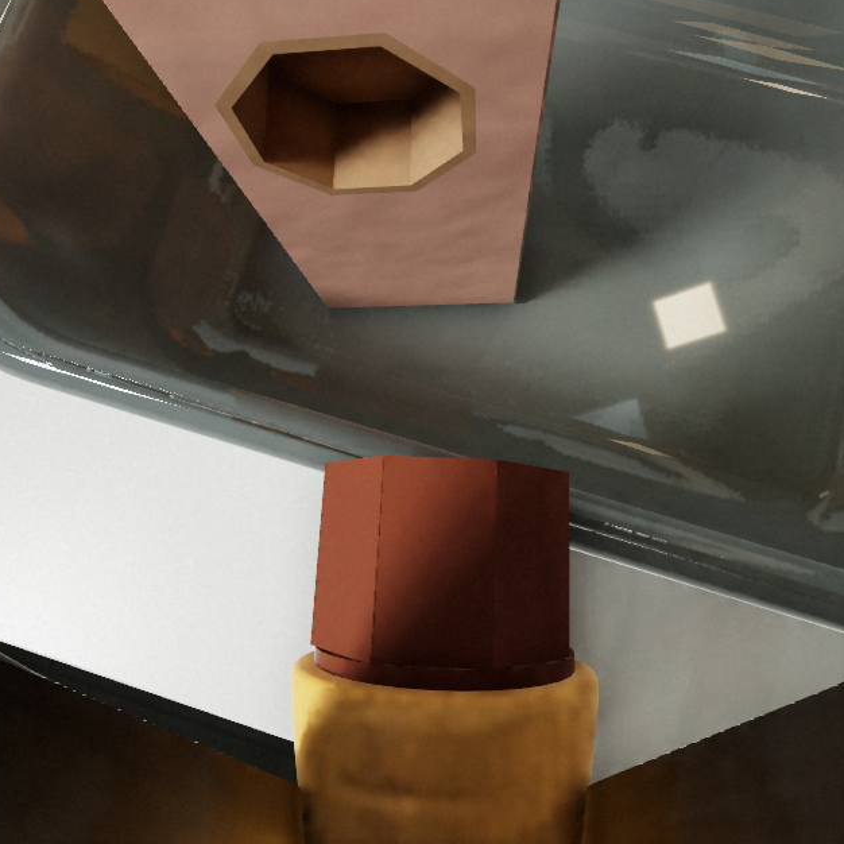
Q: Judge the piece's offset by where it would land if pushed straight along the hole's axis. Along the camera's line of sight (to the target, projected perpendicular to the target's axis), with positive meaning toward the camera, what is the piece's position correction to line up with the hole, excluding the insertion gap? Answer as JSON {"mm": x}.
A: {"mm": -1}

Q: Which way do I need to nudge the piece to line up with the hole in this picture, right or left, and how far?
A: Left, 13 mm

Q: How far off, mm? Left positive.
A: -13 mm

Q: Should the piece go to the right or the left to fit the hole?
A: It should go to the left.

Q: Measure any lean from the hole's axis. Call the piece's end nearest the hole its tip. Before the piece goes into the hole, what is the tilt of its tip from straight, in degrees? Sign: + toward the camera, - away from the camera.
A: -2.1°

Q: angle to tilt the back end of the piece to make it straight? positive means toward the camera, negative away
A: -2.1°
